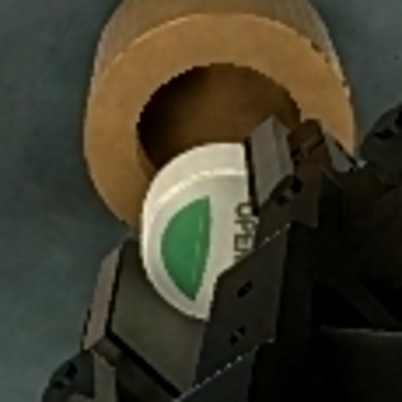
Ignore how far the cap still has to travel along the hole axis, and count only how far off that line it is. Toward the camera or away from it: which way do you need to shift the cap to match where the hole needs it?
Toward
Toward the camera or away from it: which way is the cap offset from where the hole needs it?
Away
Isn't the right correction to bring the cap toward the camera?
Yes
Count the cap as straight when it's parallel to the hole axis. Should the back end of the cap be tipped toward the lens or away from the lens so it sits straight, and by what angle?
Away from the lens, 8°
